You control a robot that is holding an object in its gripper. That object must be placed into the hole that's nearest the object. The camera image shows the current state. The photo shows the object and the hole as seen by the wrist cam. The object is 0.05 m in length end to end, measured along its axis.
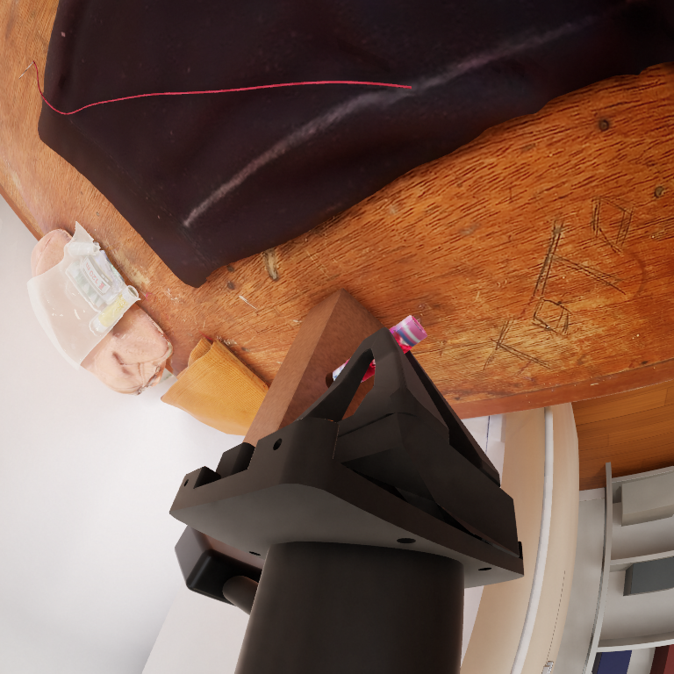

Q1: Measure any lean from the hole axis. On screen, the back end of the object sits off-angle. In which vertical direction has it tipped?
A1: Up

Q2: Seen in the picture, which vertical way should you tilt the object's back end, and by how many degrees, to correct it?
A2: Down, 13°

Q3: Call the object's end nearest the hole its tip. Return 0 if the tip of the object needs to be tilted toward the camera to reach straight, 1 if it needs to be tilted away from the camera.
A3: 1

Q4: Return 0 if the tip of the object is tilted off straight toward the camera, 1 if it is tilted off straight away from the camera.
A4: 0
